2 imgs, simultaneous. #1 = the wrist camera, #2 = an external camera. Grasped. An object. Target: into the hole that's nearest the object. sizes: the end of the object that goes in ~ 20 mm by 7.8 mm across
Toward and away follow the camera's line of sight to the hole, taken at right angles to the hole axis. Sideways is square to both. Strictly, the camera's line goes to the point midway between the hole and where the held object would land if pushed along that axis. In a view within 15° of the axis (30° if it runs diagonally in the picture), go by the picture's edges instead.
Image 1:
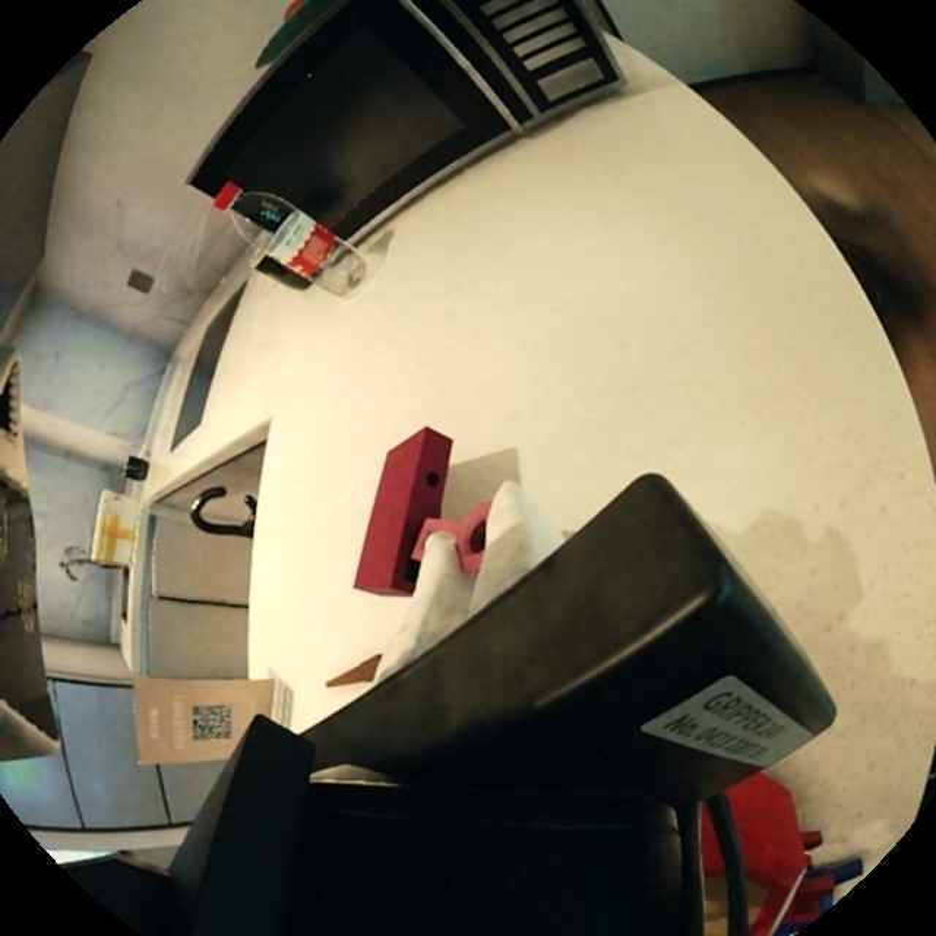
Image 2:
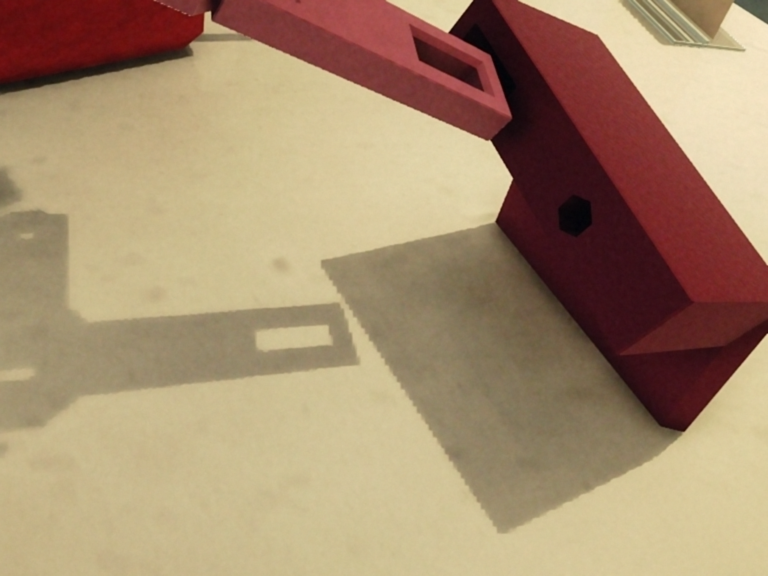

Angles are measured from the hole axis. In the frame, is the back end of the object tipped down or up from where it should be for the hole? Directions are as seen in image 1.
down
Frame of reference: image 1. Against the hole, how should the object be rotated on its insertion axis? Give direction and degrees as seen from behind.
Anticlockwise 3.9°
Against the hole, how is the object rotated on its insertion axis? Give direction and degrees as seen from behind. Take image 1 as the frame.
Clockwise 3.9°
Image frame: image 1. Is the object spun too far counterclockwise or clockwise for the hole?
Clockwise
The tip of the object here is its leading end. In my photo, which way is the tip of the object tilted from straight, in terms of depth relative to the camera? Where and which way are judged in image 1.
Away from the camera
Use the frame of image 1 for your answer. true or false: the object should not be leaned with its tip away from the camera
true
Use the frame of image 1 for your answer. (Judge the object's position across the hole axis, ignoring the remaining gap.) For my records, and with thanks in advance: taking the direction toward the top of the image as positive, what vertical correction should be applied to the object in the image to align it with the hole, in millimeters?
-9 mm
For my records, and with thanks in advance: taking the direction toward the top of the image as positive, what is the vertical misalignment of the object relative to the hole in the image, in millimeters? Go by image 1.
+9 mm
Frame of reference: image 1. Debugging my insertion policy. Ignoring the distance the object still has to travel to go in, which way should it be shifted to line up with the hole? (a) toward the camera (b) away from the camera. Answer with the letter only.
a
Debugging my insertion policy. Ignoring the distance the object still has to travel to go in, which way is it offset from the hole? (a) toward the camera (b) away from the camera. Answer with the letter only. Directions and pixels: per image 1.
b
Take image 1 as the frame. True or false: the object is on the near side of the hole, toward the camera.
False
